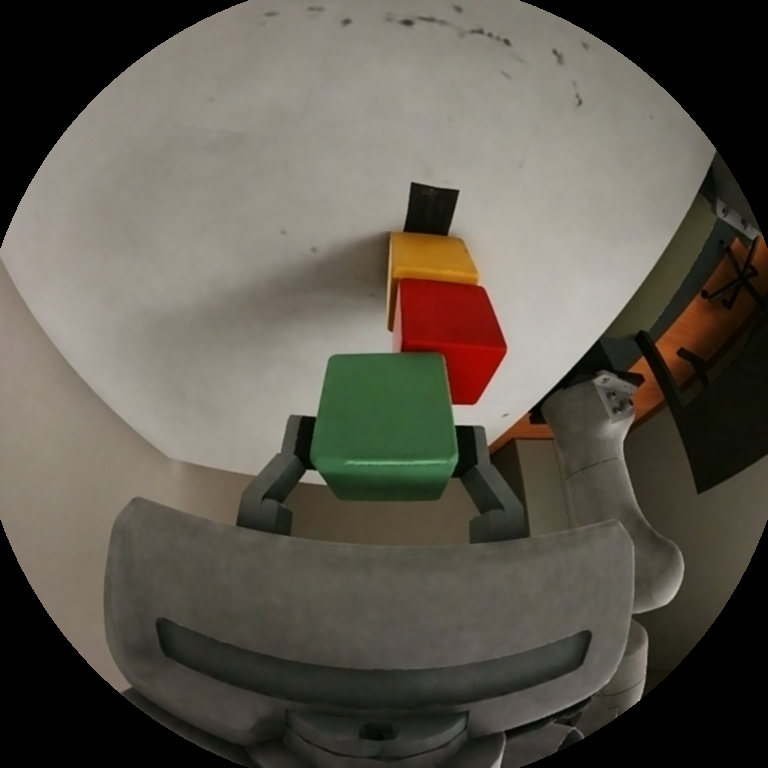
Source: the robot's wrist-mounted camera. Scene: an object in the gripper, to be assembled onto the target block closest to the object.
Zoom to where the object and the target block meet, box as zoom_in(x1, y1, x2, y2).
zoom_in(160, 300, 510, 650)
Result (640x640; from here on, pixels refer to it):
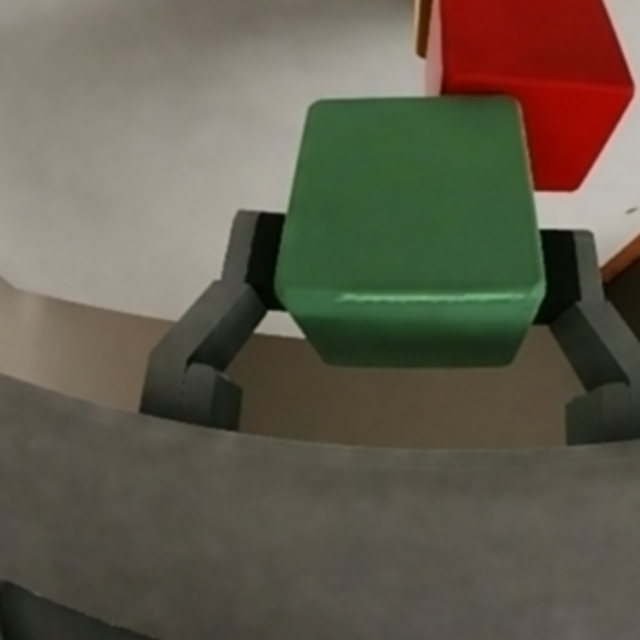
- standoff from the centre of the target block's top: 2 mm
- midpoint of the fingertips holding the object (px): (415, 228)
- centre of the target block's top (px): (523, 145)
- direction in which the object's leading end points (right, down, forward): [0.02, -0.78, 0.63]
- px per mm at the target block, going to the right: 3.9
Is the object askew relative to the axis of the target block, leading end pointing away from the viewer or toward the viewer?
away
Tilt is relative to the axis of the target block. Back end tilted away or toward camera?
toward
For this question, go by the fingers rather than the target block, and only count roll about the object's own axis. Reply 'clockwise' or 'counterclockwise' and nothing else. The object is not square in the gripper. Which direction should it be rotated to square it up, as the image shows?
clockwise
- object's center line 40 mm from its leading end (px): (414, 308)
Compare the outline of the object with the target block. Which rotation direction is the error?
Counterclockwise
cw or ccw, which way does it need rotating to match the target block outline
cw
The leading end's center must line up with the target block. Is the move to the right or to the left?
right
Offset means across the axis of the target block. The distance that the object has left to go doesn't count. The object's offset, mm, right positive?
-27 mm
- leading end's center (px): (417, 160)
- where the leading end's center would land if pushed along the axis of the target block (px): (417, 152)
